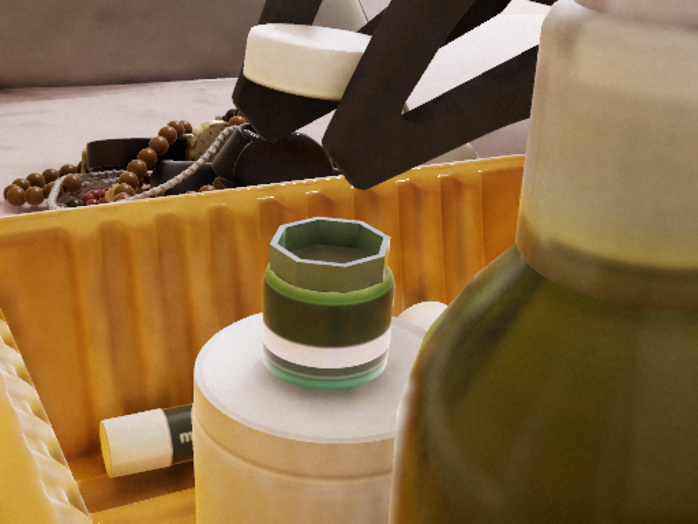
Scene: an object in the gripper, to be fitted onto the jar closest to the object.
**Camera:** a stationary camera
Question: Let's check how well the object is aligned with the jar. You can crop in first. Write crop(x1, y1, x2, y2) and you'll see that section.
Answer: crop(70, 0, 450, 380)
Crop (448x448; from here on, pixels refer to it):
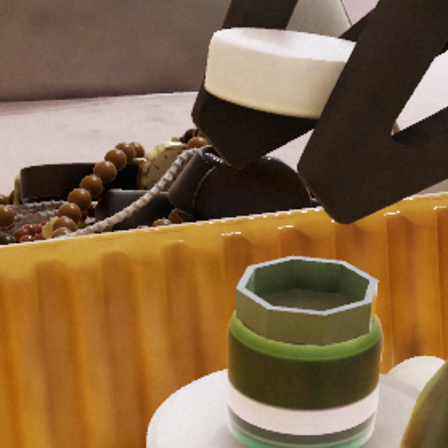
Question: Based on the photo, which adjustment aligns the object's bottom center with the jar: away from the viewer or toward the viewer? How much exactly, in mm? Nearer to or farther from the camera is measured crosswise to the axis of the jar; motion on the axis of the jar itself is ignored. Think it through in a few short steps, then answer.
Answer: Bottom at (297, 100), jar at (308, 283)
Gap along the axis ≈ 34.2 mm
Pushed straight on, it lands at (292, 282)
Its miss has a component of 0.4 px away from the viewer
Scale that way ≈ 2.24 px/mm
Offset = 0.4 / 2.24 = 0.2 mm
Answer: Toward, 0.2 mm
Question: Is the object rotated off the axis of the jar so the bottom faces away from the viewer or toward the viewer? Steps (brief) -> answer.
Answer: Bottom at (297, 100)
10 mm back along its center line: (304, 41)
If it were straight, that would be at (298, 41)
The difference has a component of 1.1 px away from the viewer
At about 1.38 px/mm, that's 1.1 / 1.38 = 0.8 mm
Its top leans asin(0.8 / 10) = 5° that way, so its bottom points toward the viewer
Answer: Toward
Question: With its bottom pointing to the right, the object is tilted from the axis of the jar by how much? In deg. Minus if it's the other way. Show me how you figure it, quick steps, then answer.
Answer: Bottom at (297, 100)
10 mm back along its center line: (304, 41)
If it were straight, that would be at (298, 41)
The difference has a component of 5.6 px to the right
At about 5.93 px/mm, that's 5.6 / 5.93 = 0.9 mm
Its top leans asin(0.9 / 10) = 5° that way, so its bottom points to the left
Answer: -5
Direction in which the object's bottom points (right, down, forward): [-0.13, 0.93, 0.36]
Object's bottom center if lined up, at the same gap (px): (314, 101)
